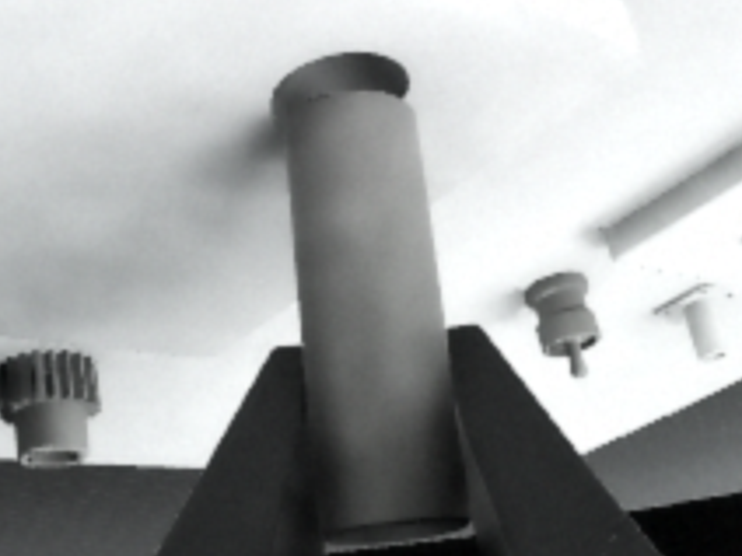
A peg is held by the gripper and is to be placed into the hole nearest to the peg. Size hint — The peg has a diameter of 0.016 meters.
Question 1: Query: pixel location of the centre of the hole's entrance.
x=340, y=95

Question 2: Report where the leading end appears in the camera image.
x=350, y=121

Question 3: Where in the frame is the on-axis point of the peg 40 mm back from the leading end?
x=386, y=449

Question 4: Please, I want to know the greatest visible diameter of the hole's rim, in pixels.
138 px

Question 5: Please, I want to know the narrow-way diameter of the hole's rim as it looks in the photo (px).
75 px

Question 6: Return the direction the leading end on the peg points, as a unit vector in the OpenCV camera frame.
[-0.11, -0.89, 0.44]

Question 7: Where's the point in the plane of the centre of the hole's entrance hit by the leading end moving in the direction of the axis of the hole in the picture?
x=345, y=101

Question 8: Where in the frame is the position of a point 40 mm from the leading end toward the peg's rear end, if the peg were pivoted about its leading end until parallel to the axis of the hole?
x=421, y=439

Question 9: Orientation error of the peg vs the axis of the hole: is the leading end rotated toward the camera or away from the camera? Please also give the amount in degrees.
Toward, 3 deg

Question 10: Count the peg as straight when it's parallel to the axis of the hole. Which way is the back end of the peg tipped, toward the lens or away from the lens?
Away from the lens

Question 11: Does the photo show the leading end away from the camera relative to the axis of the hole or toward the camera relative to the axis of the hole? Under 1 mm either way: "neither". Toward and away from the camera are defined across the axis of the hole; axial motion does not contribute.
Away

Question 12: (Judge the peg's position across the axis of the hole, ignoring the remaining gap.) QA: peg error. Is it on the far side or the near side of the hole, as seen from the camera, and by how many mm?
Far side, 2 mm

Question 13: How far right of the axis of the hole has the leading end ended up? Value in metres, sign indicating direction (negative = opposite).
0.000
